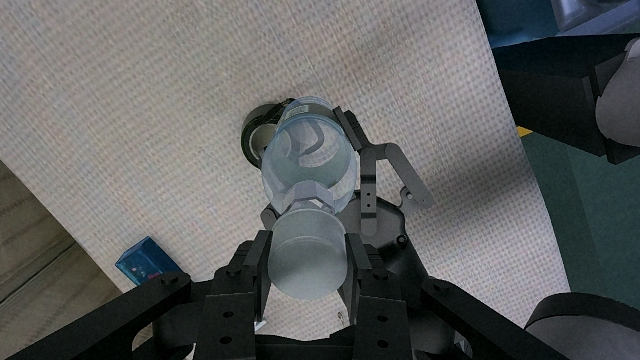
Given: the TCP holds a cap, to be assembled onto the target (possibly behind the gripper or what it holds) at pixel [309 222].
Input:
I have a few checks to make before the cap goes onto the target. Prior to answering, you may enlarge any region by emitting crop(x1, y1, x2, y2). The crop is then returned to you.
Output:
crop(260, 160, 370, 270)
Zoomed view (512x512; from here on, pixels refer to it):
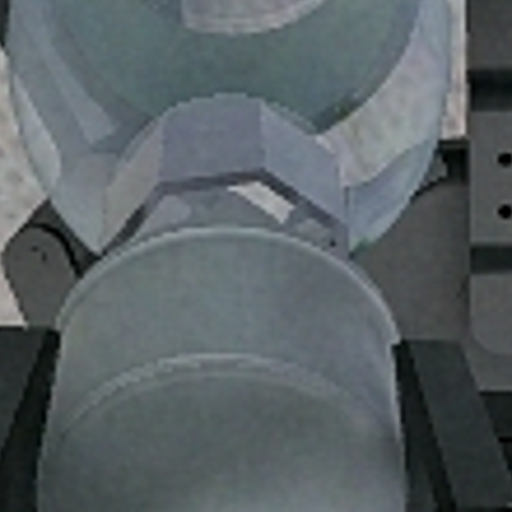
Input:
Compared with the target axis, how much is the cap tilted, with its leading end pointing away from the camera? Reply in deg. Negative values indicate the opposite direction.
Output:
-5
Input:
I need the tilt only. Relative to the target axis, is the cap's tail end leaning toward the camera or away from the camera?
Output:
away
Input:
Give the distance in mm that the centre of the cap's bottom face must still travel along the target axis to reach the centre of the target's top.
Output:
7.2 mm
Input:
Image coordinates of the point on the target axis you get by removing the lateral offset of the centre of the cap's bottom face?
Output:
(228, 326)
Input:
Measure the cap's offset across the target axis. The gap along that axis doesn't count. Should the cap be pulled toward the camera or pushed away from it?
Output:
pulled
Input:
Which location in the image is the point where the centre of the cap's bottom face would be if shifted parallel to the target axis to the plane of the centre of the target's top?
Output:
(227, 329)
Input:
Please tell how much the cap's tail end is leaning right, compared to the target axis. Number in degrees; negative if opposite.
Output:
-1
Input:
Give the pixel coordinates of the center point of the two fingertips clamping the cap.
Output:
(224, 453)
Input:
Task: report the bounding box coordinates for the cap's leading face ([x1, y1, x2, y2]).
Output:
[50, 215, 401, 503]
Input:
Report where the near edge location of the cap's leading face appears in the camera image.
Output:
(228, 214)
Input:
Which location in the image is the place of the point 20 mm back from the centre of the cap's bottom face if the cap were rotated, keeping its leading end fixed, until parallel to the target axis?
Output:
(224, 489)
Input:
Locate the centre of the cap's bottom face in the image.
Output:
(226, 366)
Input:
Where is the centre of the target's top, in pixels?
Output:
(229, 290)
